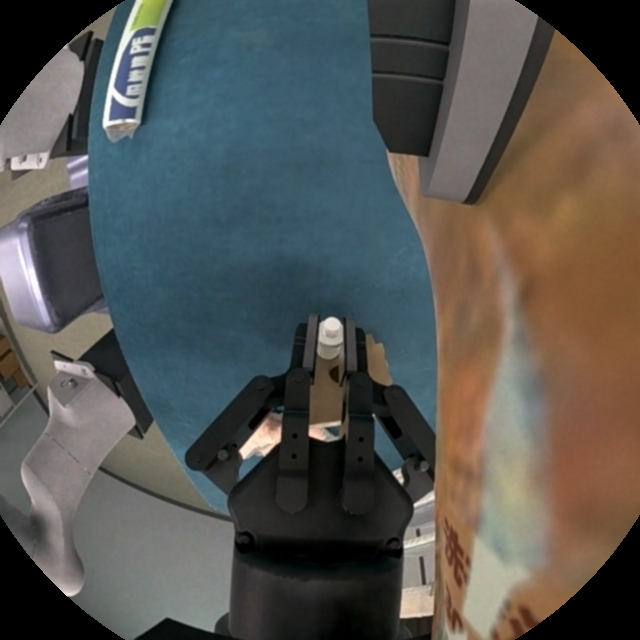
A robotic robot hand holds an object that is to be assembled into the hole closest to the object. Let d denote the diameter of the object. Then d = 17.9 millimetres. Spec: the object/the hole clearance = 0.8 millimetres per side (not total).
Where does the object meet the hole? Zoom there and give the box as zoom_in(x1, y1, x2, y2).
zoom_in(260, 320, 360, 420)
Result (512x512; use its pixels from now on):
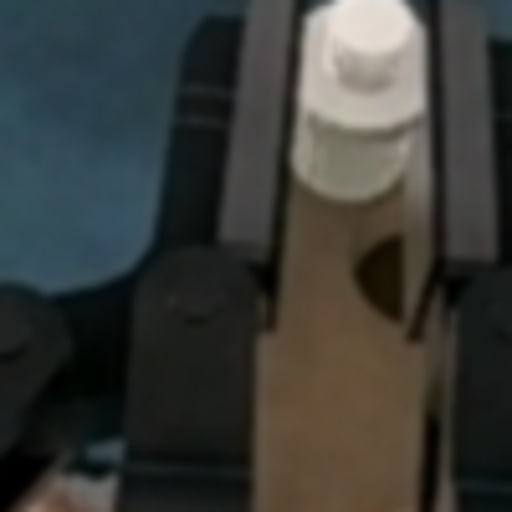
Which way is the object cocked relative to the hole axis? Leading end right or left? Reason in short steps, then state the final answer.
Leading end at (347, 151)
20 mm back along its center line: (363, 61)
If it were straight, that would be at (349, 82)
The difference has a component of 11.8 px right
At about 8.91 px/mm, that's 11.8 / 8.91 = 1.3 mm
Its tail end leans asin(1.3 / 20) = 4° that way, so its leading end points left
=> Left
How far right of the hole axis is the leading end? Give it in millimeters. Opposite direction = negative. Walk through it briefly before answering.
Leading end at (347, 151), hole at (422, 258)
Gap along the axis ≈ 16.8 mm
Pushed straight in, it lands at (345, 199)
Its miss has a component of 82.4 px left
Scale that way ≈ 7.38 px/mm
Offset = 82.4 / 7.38 = 11.2 mm
=> -11.2
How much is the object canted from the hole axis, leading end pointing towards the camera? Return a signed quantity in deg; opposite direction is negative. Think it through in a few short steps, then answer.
If it were straight, the object would be seen about 23° from end-on
It's seen about 31° from end-on
Its tail end leans 31 - 23 = 8° away from the camera, so its leading end points towards the camera
=> +8
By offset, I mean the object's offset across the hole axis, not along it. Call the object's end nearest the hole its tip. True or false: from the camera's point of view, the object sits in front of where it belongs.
False
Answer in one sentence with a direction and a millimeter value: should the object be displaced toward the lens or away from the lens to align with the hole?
It should be displaced 7.3 mm toward the lens.
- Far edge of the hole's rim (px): (428, 191)
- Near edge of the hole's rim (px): (415, 328)
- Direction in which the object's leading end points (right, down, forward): [-0.07, 0.61, 0.79]
